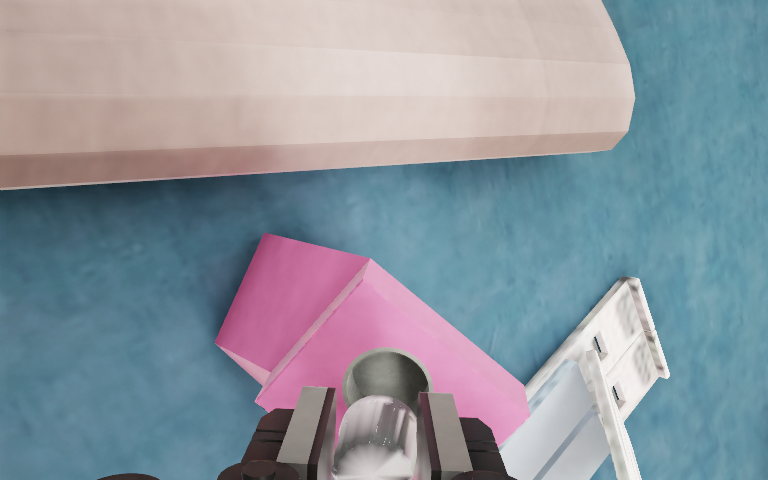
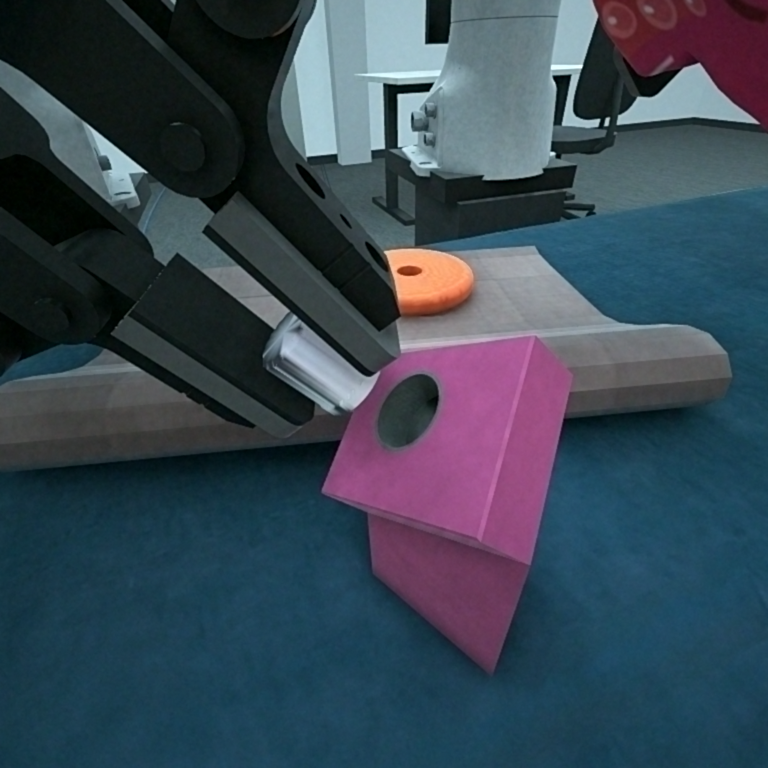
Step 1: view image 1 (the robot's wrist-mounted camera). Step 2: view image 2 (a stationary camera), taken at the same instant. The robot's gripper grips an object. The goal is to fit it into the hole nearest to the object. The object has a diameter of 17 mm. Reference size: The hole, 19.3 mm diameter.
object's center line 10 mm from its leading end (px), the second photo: [317, 354]
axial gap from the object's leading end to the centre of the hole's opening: 17.3 mm
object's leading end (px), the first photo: [380, 432]
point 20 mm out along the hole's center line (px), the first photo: [379, 432]
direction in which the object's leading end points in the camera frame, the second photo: [0.70, 0.50, 0.51]
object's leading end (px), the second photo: [353, 379]
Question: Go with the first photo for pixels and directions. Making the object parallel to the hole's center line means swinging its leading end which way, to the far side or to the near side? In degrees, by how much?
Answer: 3° to the near side
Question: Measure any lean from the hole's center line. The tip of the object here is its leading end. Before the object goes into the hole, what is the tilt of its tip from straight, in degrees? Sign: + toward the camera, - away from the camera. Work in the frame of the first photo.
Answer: -3°
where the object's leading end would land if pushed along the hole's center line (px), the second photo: [407, 414]
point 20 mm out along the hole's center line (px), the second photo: [343, 368]
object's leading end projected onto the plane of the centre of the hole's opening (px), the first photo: [387, 396]
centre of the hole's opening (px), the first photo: [387, 390]
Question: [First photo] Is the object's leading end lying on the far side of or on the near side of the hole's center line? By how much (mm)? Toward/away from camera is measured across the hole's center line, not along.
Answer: 1.6 mm to the far side
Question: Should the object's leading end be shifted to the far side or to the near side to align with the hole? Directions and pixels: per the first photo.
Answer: near side
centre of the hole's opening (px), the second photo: [406, 409]
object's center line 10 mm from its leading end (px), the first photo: [375, 455]
